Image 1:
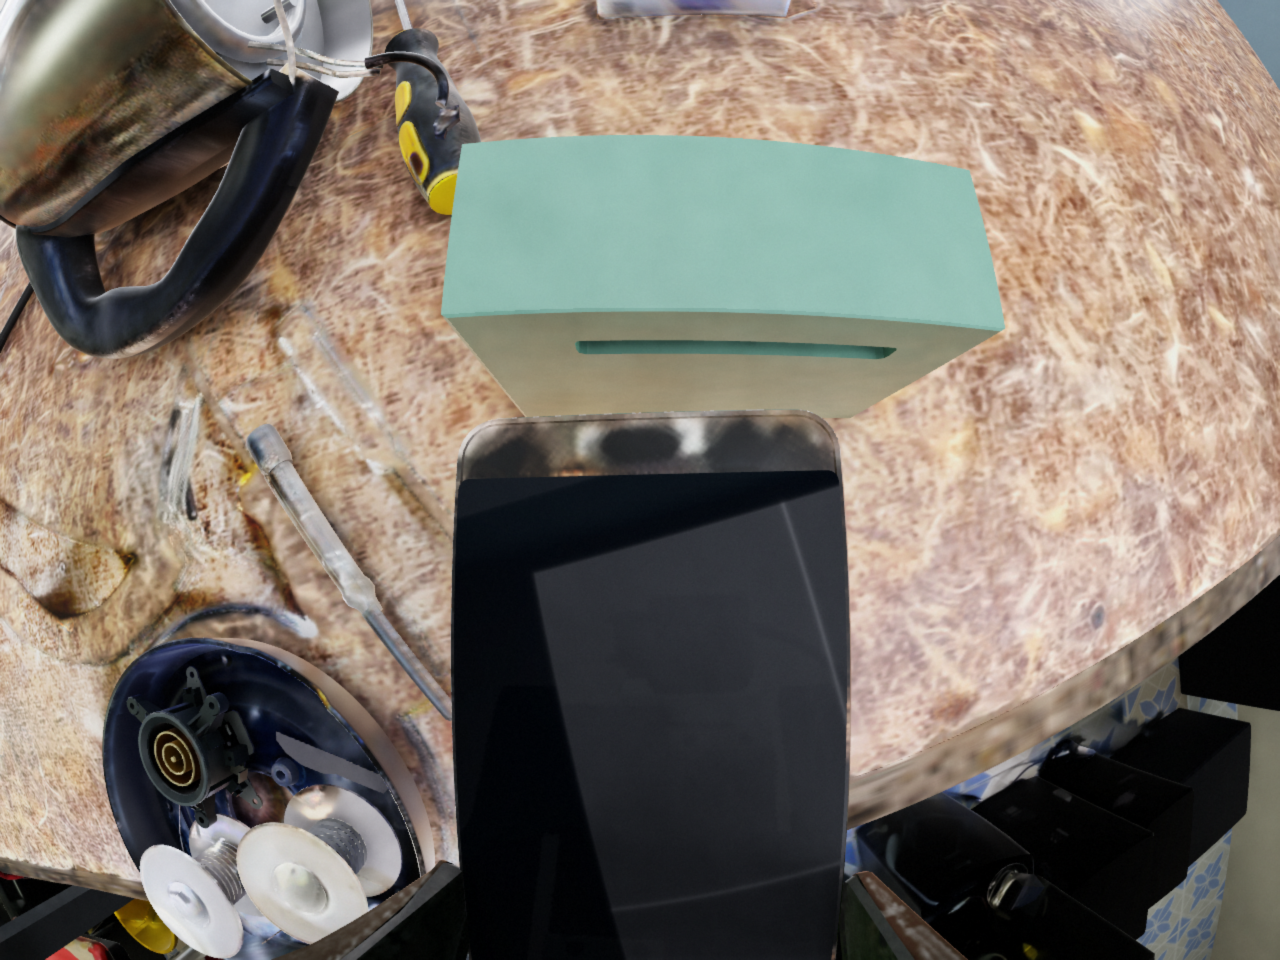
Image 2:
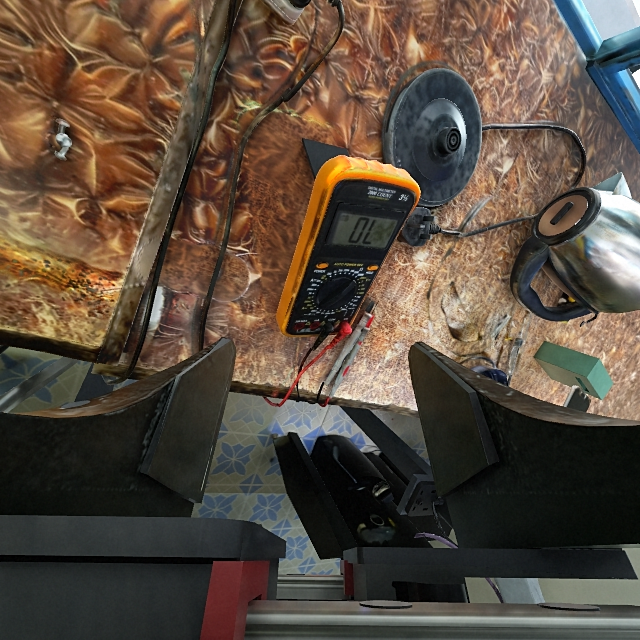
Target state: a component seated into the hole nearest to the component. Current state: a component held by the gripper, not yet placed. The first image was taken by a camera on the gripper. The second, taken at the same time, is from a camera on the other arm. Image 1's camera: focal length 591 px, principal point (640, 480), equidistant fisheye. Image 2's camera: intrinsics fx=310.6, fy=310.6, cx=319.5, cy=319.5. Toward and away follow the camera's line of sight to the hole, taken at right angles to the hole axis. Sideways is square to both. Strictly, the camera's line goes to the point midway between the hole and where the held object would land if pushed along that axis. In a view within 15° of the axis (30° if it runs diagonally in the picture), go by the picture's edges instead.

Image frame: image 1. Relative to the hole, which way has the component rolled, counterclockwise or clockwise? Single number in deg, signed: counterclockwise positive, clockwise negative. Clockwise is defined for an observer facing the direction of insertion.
5.7
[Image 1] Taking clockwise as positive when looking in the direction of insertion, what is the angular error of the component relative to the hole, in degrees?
-5.7°
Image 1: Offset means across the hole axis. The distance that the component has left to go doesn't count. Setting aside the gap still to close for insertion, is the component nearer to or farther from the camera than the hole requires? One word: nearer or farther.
nearer
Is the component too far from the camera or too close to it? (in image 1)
Too close to the camera, by 17 mm.
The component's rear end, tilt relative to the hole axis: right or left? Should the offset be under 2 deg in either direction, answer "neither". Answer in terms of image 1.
neither
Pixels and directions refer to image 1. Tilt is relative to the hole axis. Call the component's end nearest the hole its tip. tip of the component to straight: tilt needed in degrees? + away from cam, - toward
-6.5°
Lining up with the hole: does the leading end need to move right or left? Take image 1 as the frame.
right
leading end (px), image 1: (645, 416)
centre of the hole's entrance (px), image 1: (741, 348)
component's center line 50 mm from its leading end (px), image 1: (647, 691)
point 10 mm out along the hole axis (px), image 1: (743, 391)
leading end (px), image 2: (582, 392)
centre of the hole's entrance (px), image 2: (582, 384)
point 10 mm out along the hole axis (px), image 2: (579, 389)
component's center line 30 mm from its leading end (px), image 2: (575, 406)
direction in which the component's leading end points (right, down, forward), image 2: [0.52, -0.85, 0.11]
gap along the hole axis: 19 mm
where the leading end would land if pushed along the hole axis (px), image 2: (588, 384)
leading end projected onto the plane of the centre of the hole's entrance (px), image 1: (644, 323)
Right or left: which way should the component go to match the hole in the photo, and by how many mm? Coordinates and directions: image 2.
Left, 6 mm
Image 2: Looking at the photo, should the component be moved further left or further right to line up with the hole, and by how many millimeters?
Further left, 6 mm
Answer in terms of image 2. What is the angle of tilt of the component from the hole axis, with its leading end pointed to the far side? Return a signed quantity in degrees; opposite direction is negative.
2.6
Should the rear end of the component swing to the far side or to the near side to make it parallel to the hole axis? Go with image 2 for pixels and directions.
far side
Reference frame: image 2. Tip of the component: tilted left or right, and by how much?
Left by 6.0°
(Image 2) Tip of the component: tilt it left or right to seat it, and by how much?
Right by 6.0°
